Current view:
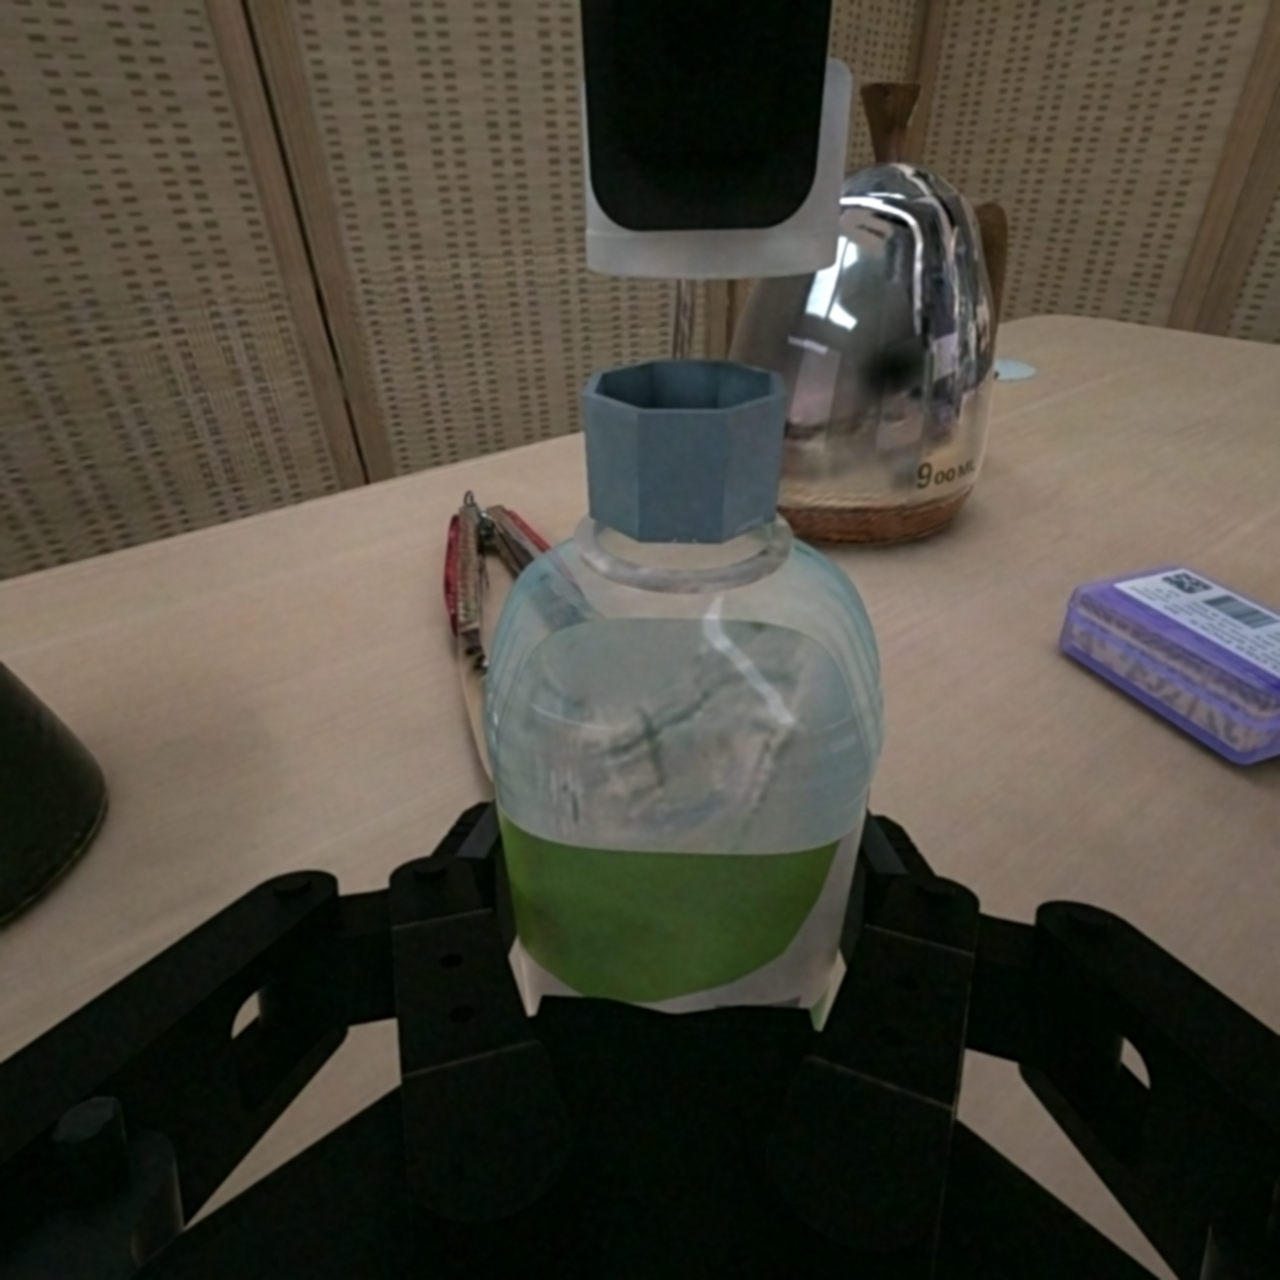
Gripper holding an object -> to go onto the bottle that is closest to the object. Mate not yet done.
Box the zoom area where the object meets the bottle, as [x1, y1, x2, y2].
[460, 90, 860, 490]
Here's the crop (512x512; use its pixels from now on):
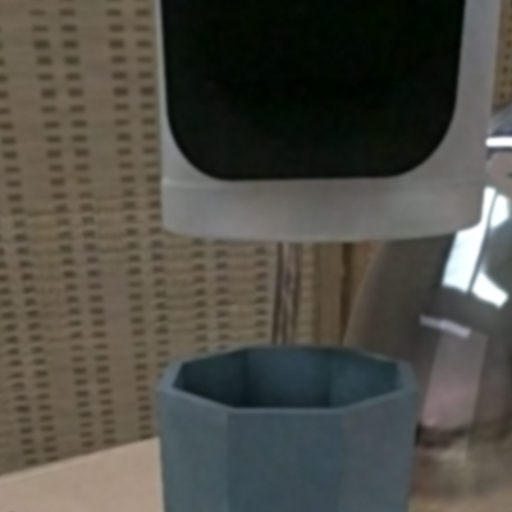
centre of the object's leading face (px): [320, 223]
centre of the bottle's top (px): [288, 374]
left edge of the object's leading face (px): [164, 226]
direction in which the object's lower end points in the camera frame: [0.02, 0.84, 0.55]
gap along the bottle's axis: 12.6 mm
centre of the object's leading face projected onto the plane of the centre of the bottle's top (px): [316, 353]
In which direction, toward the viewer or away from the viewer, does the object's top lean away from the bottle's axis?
away
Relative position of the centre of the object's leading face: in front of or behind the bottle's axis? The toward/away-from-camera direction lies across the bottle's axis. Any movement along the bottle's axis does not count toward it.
behind
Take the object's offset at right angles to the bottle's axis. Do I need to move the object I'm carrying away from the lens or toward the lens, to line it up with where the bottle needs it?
I need to move it toward the lens.
